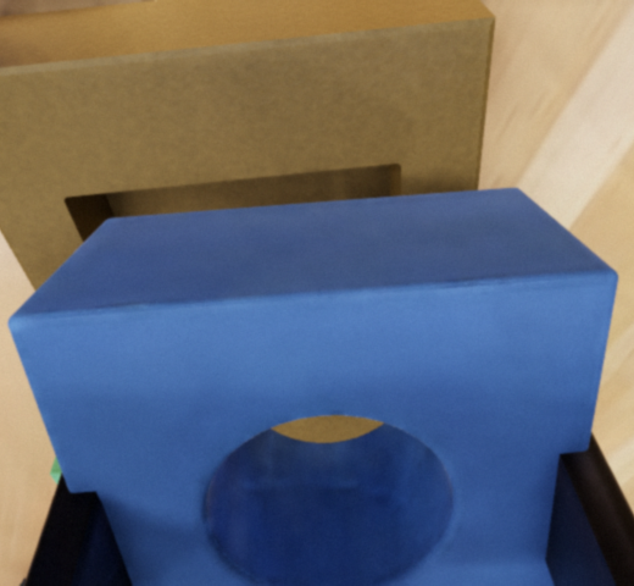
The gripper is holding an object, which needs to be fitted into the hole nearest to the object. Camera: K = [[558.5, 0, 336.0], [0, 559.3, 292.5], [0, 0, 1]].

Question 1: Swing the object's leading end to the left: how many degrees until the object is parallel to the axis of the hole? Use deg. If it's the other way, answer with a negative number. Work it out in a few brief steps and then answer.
Leading end at (327, 373)
30 mm back along its center line: (333, 480)
If it were straight, that would be at (336, 508)
The difference has a component of 4.7 px to the left
At about 5.98 px/mm, that's 4.7 / 5.98 = 0.8 mm
Its tail end leans asin(0.8 / 30) = 2° that way, so its leading end points to the right
Final answer: 2
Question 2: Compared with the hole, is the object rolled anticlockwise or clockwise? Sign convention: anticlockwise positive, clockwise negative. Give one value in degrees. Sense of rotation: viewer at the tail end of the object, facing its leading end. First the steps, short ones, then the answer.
Across its leading end, its midline runs from (149, 387) to (504, 359)
Matched to the hole, that would run from (150, 391) to (505, 355)
So it's rolled about 2° clockwise
Final answer: -2
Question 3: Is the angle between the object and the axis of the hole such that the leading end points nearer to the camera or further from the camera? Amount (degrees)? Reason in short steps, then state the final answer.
Leading end at (327, 373)
30 mm back along its center line: (333, 480)
If it were straight, that would be at (336, 508)
The difference has a component of 23.2 px nearer to the camera
At about 3.12 px/mm, that's 23.2 / 3.12 = 7.4 mm
Its tail end leans asin(7.4 / 30) = 14° that way, so its leading end points further from the camera
Final answer: Further, 14°
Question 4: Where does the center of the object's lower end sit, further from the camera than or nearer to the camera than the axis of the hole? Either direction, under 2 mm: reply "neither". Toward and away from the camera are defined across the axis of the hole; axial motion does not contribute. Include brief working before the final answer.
Leading end at (327, 373), hole at (260, 305)
Gap along the axis ≈ 33.7 mm
Pushed straight in, it lands at (321, 272)
Its miss has a component of 33.2 px nearer to the camera
Scale that way ≈ 2.9 px/mm
Offset = 33.2 / 2.9 = 11.4 mm
Final answer: Nearer
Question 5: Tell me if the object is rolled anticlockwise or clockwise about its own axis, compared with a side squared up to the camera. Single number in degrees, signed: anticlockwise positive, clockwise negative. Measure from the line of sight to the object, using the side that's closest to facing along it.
1
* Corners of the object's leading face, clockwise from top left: (104, 216), (520, 185), (493, 490), (182, 515)
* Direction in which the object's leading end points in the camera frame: [-0.05, -0.45, 0.89]
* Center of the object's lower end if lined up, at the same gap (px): (253, 408)
